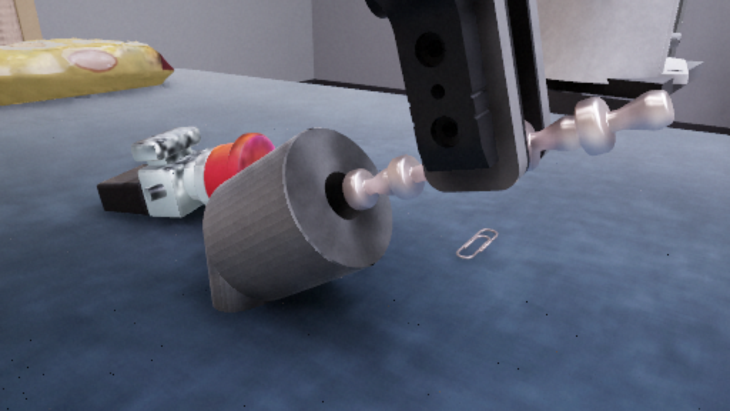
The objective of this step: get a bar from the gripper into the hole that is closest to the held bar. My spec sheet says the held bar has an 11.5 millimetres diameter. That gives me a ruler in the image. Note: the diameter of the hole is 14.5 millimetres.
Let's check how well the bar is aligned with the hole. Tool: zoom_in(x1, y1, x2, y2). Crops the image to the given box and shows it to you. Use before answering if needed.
zoom_in(310, 100, 480, 270)
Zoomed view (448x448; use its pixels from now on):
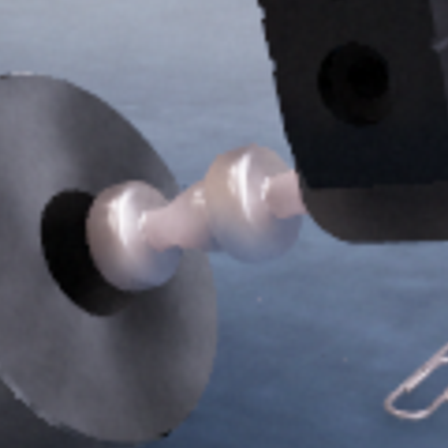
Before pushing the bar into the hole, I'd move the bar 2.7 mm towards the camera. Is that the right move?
No. Tilt the bar's back end 9 degrees up in the image and 3 degrees away from the camera, pivoting on its leading end. Then make that move, and push it straight in.
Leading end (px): (120, 240)
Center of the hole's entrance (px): (90, 252)
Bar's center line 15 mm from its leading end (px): (229, 210)
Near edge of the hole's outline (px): (50, 272)
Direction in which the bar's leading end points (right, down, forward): [-0.75, 0.18, 0.64]
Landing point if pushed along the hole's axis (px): (105, 247)
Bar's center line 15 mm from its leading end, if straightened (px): (225, 188)
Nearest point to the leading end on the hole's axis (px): (105, 245)
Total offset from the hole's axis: 2.7 mm
